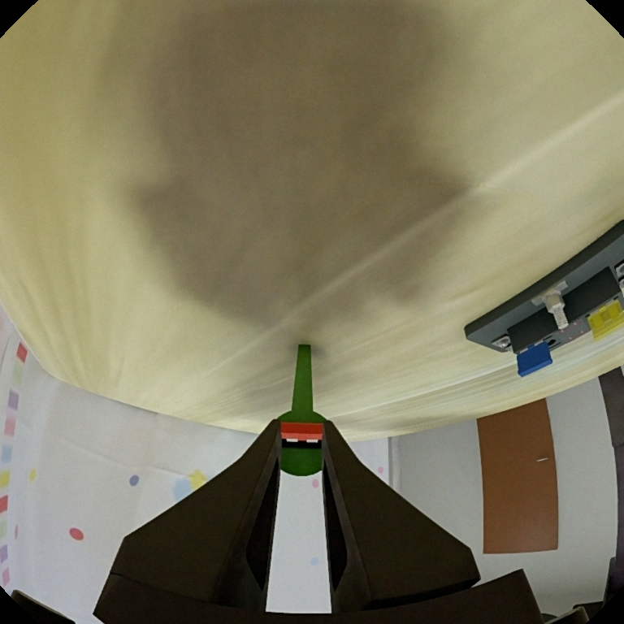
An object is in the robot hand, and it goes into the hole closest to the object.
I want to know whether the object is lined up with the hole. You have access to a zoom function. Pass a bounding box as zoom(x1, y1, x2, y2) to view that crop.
zoom(240, 390, 340, 490)
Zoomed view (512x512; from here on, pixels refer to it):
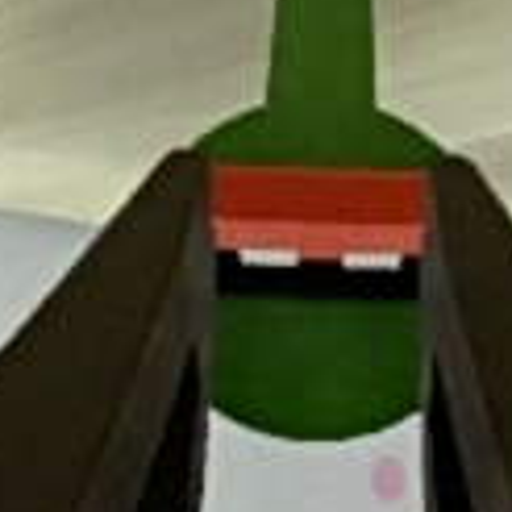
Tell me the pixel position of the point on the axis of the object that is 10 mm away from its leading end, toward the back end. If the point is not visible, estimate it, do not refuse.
[319, 230]
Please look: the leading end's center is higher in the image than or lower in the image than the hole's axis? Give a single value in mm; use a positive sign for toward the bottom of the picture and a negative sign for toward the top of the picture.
0.2
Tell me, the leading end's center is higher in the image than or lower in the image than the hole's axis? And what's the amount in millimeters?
0.2 mm lower
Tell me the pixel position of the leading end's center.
[320, 263]
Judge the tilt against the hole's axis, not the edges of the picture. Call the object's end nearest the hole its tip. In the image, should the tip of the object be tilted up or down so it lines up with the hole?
up
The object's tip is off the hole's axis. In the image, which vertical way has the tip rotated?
Down
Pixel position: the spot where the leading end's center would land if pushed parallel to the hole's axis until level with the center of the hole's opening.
[320, 269]
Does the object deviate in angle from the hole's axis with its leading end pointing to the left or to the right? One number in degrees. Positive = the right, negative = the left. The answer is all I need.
1
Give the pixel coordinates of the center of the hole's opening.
[315, 267]
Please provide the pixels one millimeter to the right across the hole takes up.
11.1
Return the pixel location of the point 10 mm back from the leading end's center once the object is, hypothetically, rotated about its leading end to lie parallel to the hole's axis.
[320, 251]
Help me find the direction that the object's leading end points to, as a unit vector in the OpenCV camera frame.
[-0.02, 0.66, 0.75]
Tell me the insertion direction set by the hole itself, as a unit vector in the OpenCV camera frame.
[-0.03, 0.52, 0.85]
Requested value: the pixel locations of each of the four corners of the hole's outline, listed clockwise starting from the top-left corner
[207, 231], [425, 239], [425, 300], [204, 293]
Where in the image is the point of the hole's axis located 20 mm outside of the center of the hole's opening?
[315, 243]
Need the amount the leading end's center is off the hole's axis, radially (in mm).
0.5
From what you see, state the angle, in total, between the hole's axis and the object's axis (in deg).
10
